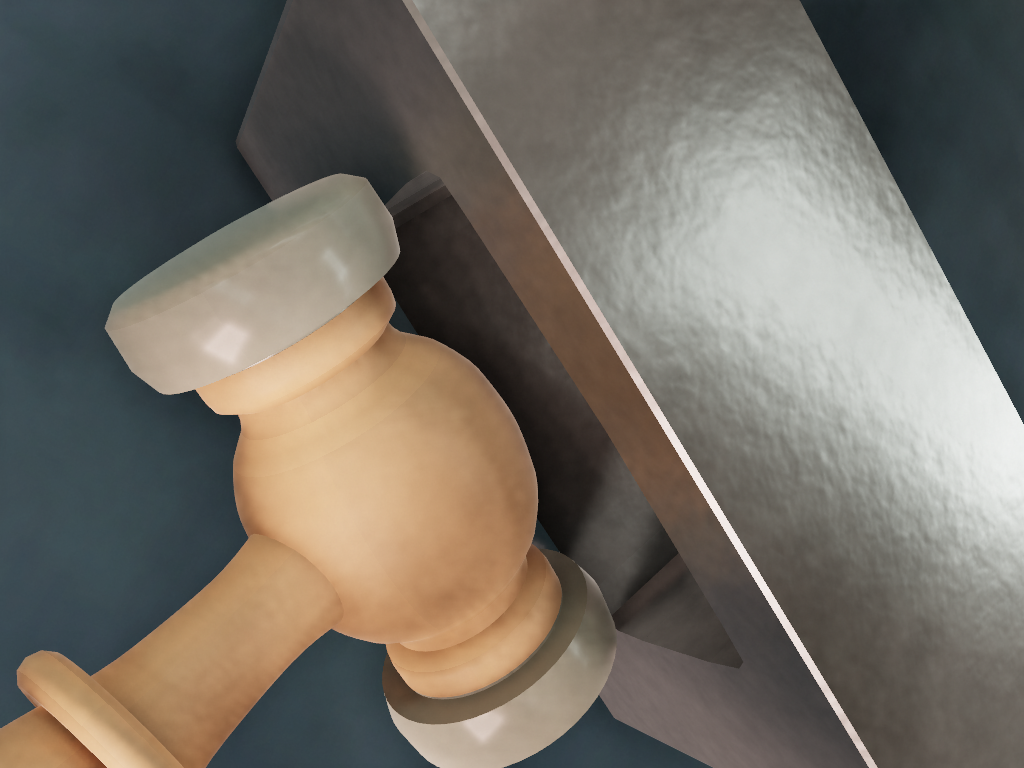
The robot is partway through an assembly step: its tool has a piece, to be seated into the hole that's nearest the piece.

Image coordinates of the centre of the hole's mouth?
(537, 437)

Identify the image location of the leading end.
(474, 399)

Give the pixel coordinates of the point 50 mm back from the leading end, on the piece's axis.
(193, 677)

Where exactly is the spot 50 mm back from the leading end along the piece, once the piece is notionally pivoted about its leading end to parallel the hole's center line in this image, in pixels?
(150, 635)

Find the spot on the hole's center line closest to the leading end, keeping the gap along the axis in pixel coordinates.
(521, 450)

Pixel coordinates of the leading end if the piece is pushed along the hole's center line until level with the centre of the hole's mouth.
(490, 387)

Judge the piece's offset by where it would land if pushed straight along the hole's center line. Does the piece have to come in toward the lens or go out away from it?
in

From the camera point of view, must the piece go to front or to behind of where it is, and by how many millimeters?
To front, 2.9 mm

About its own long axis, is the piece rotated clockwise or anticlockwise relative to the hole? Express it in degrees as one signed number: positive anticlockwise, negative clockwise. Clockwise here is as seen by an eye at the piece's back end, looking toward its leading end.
-14

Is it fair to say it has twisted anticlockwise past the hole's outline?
No

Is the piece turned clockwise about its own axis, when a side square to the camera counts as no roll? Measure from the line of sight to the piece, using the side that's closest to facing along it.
Yes

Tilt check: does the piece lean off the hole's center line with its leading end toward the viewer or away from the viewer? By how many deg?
Away, 12 degrees

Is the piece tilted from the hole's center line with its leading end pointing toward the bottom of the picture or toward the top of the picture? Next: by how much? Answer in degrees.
Up, 8 degrees

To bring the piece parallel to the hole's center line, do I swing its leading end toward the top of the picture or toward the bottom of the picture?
Down
